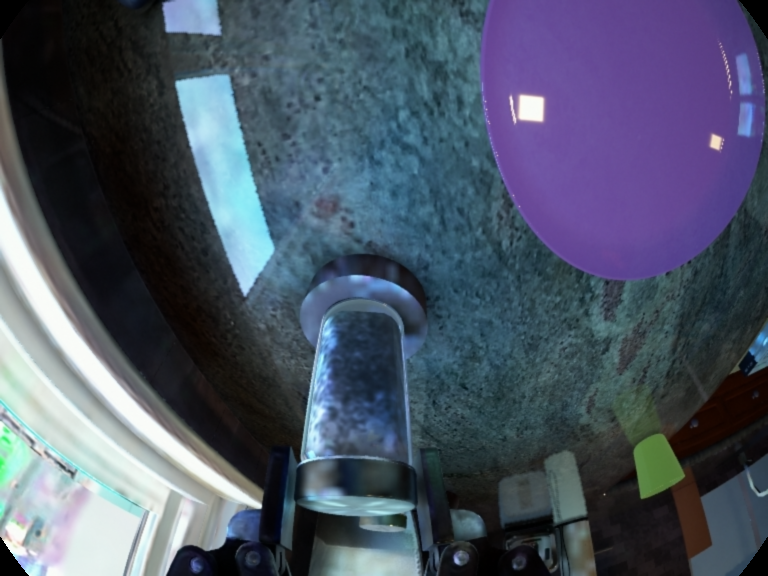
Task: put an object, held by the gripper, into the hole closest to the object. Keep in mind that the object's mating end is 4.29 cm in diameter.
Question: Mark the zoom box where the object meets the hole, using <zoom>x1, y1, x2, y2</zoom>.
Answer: <zoom>220, 230, 560, 570</zoom>
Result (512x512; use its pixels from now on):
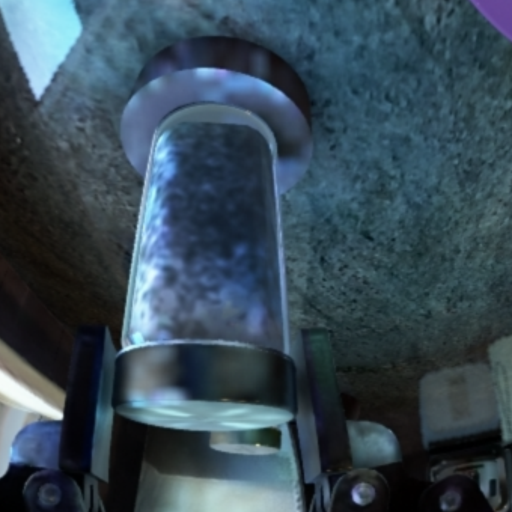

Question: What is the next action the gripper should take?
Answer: Tilt the object's rear end 5 degrees left, pivoting on its leading end. Move the object 7 mm to the far side. Then push it straight in.

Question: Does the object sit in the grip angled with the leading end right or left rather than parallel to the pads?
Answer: right

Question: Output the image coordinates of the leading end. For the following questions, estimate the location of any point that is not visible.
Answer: (214, 144)

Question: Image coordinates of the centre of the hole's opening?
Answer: (214, 149)

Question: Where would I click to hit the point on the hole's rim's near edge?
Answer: (222, 102)

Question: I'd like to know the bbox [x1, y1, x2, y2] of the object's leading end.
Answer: [154, 98, 274, 181]

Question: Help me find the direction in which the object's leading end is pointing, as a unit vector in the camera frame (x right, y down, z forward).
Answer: [-0.01, -0.64, 0.77]

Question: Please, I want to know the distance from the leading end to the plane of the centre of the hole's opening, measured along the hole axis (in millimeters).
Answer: 4

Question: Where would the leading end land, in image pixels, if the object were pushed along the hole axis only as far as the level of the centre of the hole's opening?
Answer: (215, 135)

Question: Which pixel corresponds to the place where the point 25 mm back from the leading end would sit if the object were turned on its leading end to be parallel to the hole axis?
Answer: (204, 200)

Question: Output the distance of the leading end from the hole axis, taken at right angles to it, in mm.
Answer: 7
